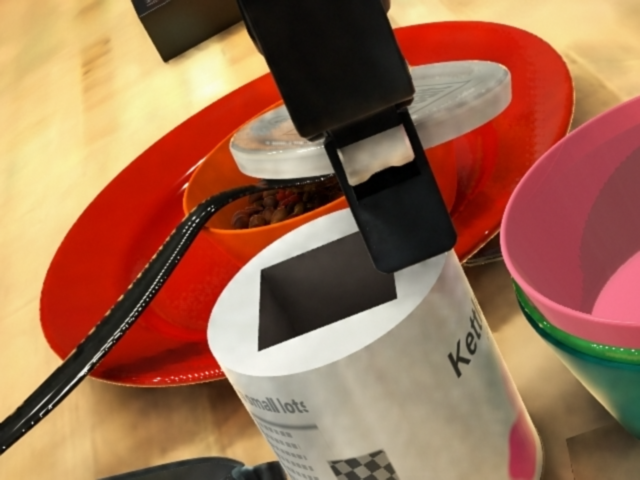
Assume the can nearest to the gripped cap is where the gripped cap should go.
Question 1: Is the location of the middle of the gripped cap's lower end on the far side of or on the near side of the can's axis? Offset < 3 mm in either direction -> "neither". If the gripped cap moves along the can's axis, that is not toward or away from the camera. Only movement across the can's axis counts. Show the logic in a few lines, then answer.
Bottom at [373, 128], can at [324, 283]
Gap along the axis ≈ 31.8 mm
Pushed straight on, it lands at [416, 218]
Its miss has a component of 15.3 px to the far side
Scale that way ≈ 1.8 px/mm
Offset = 15.3 / 1.8 = 8.5 mm
Answer: Far side
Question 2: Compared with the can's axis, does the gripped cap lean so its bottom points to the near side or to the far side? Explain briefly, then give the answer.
If it were straight, the gripped cap would be seen about 64° from end-on
It's seen about 77° from end-on
Its upper end leans 77 - 64 = 13° to the far side, so its bottom points to the near side
Answer: Near side
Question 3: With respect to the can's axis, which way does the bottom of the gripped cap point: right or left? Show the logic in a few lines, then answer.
Bottom at [373, 128]
10 mm back along its center line: [364, 94]
If it were straight, that would be at [358, 98]
The difference has a component of 7.4 px right
At about 3.69 px/mm, that's 7.4 / 3.69 = 2.0 mm
Its upper end leans asin(2.0 / 10) = 12° that way, so its bottom points left
Answer: Left
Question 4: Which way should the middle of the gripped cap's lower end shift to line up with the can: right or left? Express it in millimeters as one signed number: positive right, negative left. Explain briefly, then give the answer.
Bottom at [373, 128], can at [324, 283]
Gap along the axis ≈ 31.8 mm
Pushed straight on, it lands at [416, 218]
Its miss has a component of 111.1 px right
Scale that way ≈ 3.5 px/mm
Offset = 111.1 / 3.5 = 31.7 mm
Answer: -31.7
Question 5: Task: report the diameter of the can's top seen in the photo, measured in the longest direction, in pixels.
264
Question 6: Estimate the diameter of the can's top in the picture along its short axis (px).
137
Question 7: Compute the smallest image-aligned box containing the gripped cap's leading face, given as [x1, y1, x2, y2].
[237, 84, 512, 179]
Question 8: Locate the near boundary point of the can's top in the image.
[353, 353]
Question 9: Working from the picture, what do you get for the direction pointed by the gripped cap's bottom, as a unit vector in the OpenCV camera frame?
[0.26, 0.92, 0.30]
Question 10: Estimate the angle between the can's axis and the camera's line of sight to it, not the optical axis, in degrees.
59
